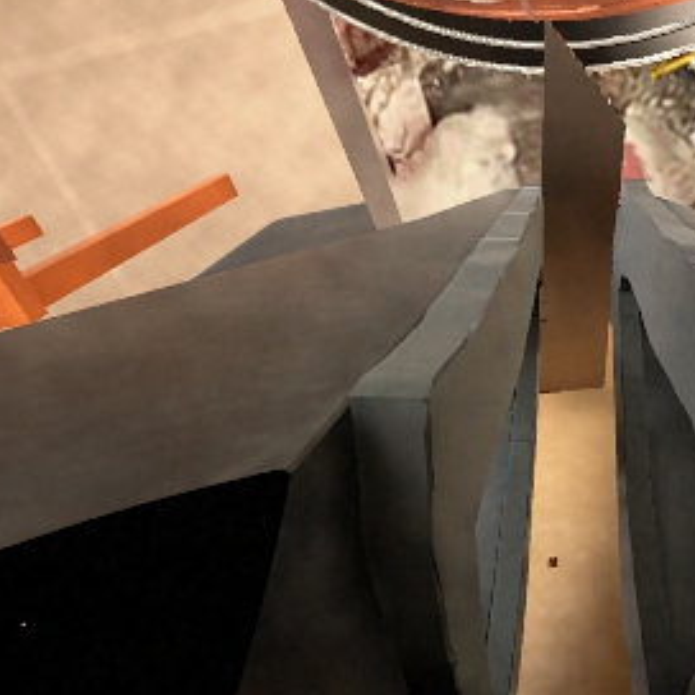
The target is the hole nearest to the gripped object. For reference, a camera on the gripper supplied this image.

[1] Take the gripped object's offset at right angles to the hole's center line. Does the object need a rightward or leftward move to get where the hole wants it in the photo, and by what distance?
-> Leftward, 1.7 mm
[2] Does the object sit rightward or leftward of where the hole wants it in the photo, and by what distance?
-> Rightward, 1.7 mm
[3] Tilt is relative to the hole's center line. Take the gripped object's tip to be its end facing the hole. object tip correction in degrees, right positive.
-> 10
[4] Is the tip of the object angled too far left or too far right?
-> Too far left
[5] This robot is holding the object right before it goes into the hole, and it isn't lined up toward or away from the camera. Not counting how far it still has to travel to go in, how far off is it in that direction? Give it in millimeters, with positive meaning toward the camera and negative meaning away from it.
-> +3.9 mm
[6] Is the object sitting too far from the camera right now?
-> No
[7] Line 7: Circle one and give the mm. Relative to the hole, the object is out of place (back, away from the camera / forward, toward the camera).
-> Forward, toward the camera, 3.9 mm
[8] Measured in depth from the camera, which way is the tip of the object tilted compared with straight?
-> Away from the camera
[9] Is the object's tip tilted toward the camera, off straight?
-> No.
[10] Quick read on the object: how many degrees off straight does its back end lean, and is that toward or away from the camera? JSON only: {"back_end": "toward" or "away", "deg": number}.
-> {"back_end": "toward", "deg": 7}
